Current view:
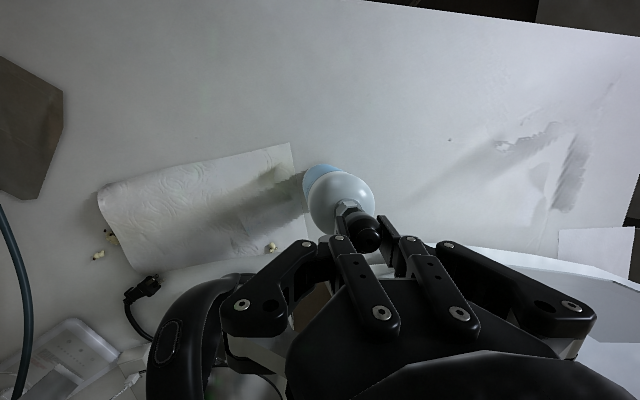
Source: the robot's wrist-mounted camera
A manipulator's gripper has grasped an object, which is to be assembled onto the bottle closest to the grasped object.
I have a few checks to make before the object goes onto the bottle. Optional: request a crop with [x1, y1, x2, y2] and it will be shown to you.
[320, 190, 420, 290]
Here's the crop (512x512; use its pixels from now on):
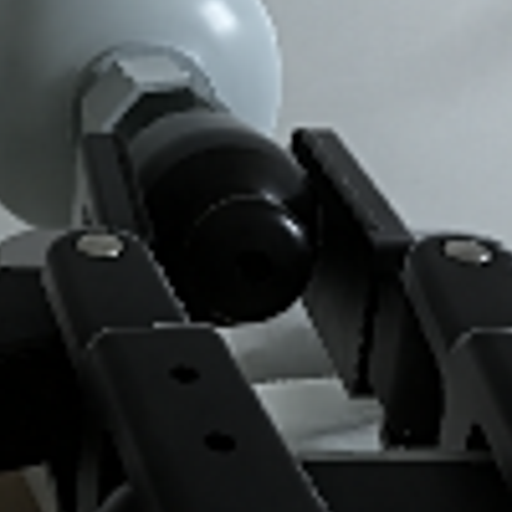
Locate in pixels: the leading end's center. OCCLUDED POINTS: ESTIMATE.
[196, 198]
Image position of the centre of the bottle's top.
[168, 145]
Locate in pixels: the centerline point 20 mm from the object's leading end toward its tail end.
[224, 231]
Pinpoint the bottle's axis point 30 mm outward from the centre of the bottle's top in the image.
[228, 213]
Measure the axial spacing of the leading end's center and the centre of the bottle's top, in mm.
7.3
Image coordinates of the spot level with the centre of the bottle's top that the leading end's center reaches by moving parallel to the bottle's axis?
[183, 182]
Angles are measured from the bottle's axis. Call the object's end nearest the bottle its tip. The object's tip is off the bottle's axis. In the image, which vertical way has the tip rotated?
Down
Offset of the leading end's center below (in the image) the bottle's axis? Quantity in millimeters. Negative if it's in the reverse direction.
6.2
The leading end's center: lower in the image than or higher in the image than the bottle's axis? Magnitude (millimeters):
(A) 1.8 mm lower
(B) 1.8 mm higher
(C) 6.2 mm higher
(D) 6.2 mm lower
D
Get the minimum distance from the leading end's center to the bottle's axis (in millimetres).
6.8
